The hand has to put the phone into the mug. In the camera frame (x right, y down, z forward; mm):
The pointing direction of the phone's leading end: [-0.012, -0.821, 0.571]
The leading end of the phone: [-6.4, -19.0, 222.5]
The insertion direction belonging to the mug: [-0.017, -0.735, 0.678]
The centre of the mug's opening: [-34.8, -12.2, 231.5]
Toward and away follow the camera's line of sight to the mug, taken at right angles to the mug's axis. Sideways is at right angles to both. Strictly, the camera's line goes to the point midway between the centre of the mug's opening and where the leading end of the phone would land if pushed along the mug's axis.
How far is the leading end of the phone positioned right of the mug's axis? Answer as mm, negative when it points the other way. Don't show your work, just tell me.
27
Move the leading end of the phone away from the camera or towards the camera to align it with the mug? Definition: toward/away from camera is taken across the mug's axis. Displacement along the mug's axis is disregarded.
Away
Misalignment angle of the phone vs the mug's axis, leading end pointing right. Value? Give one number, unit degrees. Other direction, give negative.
-1
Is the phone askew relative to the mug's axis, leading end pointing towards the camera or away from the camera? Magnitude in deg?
8° towards
